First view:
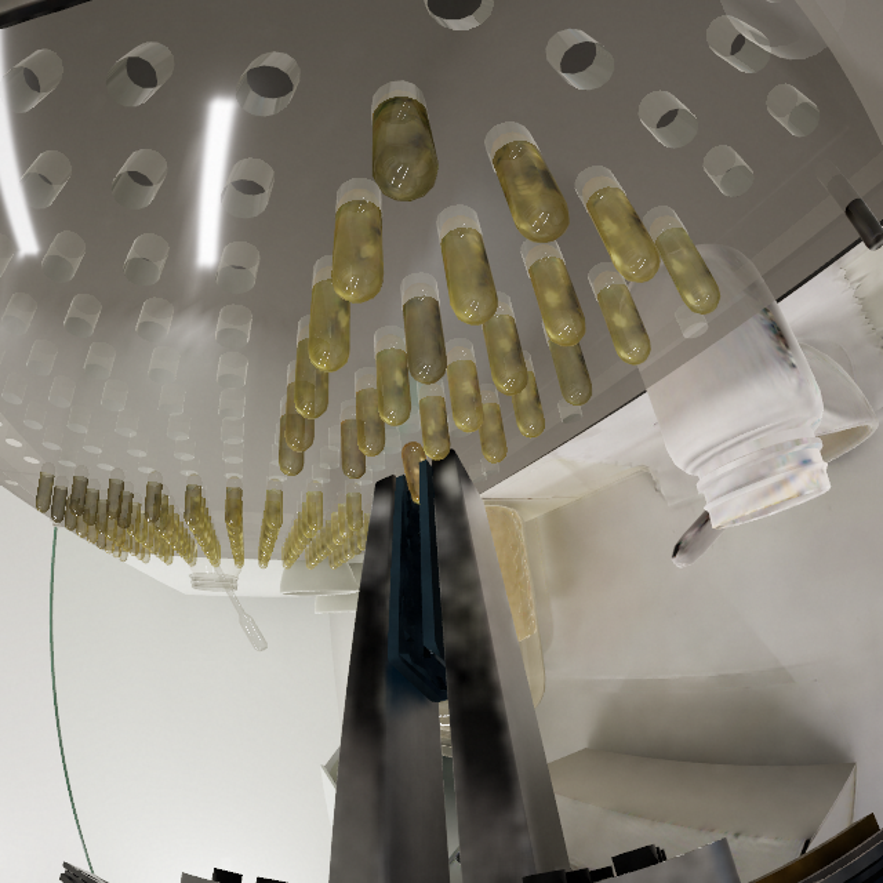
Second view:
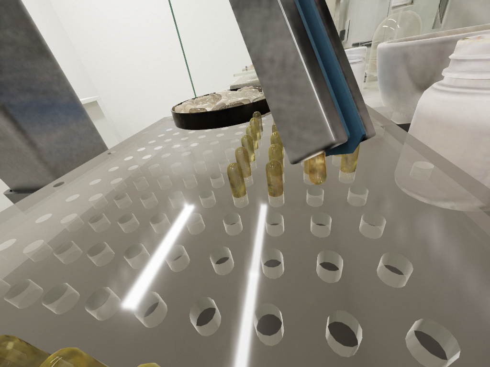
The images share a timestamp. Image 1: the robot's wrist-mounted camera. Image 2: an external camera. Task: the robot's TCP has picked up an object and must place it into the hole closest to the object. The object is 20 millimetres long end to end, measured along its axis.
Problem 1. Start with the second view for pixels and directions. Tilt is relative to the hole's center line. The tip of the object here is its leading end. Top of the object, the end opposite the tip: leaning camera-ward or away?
Away
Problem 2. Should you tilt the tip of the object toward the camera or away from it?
away
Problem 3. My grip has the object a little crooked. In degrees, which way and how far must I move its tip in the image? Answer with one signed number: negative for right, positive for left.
7°
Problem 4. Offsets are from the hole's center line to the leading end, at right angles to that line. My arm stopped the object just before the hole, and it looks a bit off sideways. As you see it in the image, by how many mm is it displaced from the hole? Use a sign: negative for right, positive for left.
-1.0 mm
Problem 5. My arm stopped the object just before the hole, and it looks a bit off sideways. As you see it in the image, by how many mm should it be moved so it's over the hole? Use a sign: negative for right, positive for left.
+1.0 mm
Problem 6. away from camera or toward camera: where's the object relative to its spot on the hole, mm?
toward camera, 1.4 mm
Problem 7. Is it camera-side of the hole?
Yes.
